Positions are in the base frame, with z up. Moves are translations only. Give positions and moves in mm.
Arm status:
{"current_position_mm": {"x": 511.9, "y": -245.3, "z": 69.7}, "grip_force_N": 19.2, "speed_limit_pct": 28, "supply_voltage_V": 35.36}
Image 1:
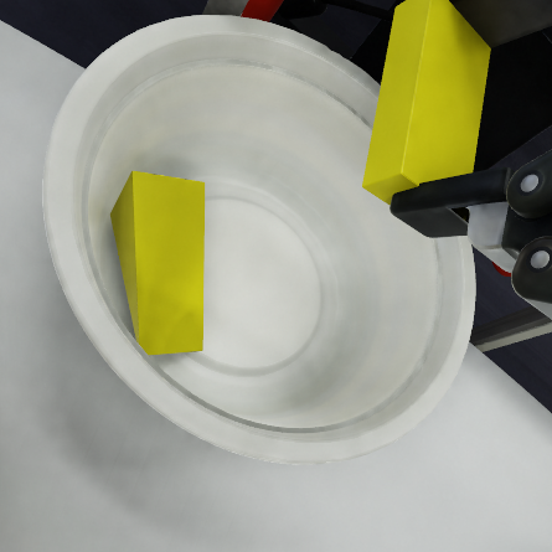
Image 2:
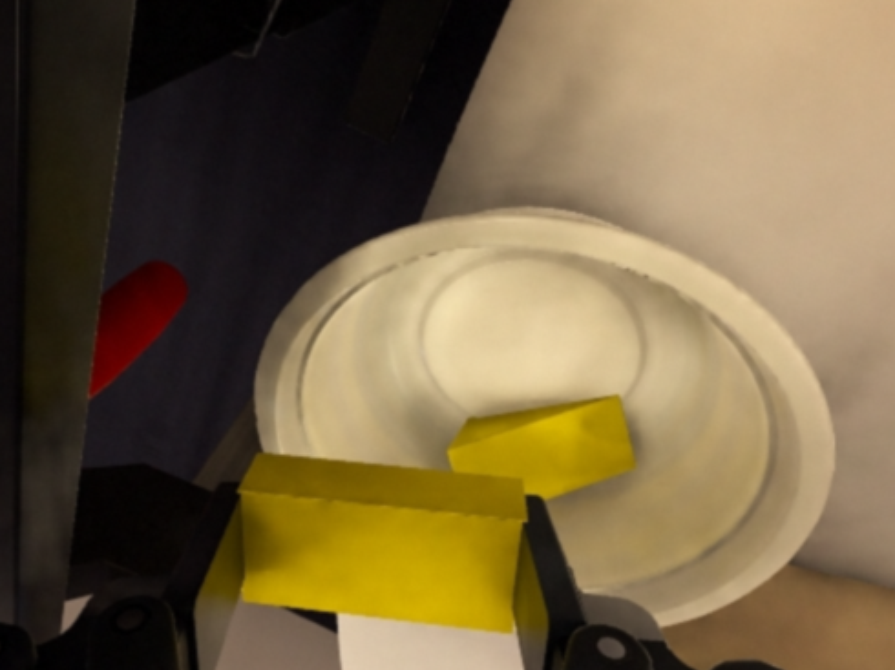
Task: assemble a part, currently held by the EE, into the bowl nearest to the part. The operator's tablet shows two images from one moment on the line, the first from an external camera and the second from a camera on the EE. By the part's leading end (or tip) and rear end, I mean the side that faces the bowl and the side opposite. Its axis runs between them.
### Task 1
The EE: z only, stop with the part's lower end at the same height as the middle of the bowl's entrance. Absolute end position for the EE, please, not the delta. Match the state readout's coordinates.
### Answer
{"x": 511.9, "y": -245.3, "z": 34.2}

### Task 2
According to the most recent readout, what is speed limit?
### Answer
28%

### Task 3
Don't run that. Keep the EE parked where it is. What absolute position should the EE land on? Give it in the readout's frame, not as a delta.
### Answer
{"x": 511.9, "y": -245.3, "z": 69.7}
